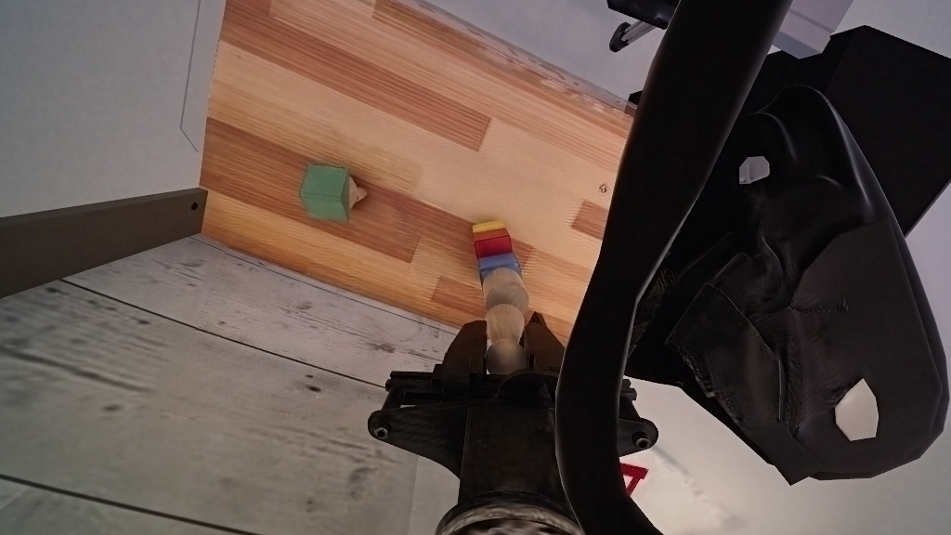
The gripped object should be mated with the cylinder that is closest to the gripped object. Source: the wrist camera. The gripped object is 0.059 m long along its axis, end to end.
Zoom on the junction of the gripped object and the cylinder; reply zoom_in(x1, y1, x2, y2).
zoom_in(430, 260, 580, 410)
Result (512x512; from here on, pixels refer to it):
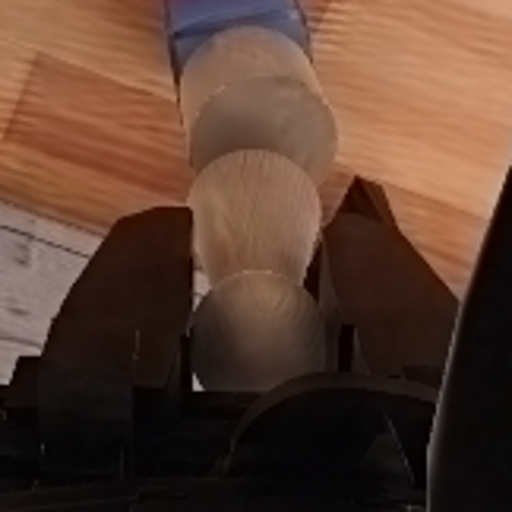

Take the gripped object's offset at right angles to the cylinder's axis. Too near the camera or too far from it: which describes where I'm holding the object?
Too far from it.

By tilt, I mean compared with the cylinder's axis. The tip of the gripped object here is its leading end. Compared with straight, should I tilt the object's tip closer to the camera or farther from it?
Closer to the camera.

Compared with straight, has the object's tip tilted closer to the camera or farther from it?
Farther from the camera.

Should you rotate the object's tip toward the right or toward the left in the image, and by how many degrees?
Toward the left, 4°

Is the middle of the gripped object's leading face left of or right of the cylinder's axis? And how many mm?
left, 5 mm

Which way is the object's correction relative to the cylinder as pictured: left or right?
Right

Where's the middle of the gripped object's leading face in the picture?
(253,212)

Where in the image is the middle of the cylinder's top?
(263,145)

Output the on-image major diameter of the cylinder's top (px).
152 px

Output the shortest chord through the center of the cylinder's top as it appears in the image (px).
138 px

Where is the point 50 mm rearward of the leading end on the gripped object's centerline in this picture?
(258,346)

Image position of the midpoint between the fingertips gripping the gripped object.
(256,267)

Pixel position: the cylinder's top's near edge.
(244,76)

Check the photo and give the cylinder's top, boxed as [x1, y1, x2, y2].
[187, 73, 338, 213]

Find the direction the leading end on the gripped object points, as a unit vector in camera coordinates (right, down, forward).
[0.06, -0.23, 0.97]

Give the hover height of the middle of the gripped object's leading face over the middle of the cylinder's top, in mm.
16 mm

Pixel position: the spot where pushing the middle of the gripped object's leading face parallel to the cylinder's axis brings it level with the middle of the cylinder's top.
(243,173)

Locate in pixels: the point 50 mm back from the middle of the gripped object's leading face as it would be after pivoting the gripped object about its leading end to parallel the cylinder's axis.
(293,376)
